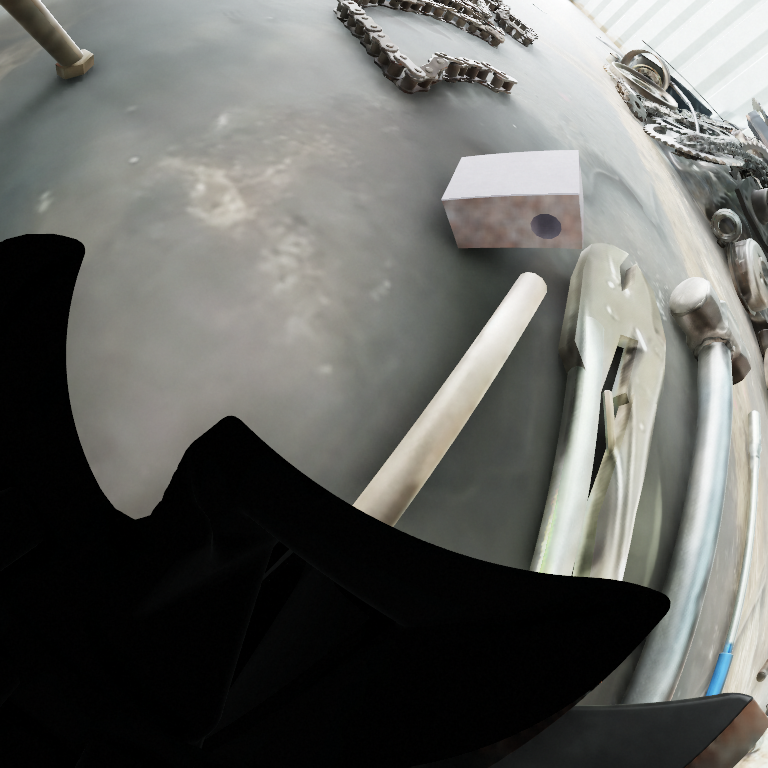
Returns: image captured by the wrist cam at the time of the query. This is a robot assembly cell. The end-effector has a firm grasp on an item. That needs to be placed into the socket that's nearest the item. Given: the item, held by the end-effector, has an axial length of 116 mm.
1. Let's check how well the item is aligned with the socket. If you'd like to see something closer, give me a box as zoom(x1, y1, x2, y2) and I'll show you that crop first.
zoom(410, 180, 640, 410)
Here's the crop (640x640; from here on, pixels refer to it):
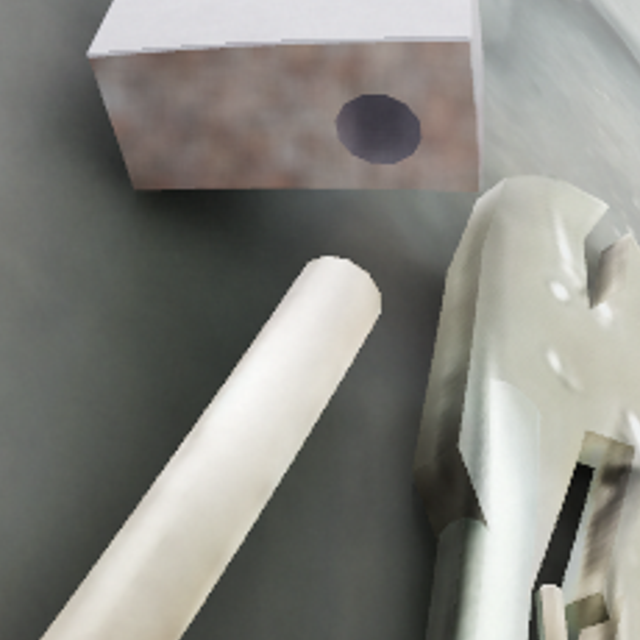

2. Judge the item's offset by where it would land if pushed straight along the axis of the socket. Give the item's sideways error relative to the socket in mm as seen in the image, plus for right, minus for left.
-1.3 mm

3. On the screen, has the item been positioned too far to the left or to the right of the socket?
It has been positioned too far to the left.

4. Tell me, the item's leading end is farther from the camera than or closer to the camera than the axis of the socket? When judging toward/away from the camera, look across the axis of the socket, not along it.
Farther

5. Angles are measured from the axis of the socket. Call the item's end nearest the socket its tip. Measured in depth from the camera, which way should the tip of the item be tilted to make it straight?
Toward the camera

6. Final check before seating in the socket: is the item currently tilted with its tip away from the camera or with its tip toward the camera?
It is tilted with its tip 4° away from the camera.

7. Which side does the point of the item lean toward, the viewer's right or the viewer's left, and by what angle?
The viewer's right, 15°

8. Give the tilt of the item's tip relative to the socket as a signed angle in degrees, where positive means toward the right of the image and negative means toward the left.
+15°
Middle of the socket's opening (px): (378, 129)
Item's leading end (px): (344, 287)
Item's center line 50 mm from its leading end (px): (128, 613)
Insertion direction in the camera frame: [0.35, -0.84, 0.42]
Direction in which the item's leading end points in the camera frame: [0.59, -0.71, 0.38]
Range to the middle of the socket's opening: 14.5 cm
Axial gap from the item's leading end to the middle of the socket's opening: 25.6 mm
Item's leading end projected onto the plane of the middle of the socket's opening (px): (365, 152)
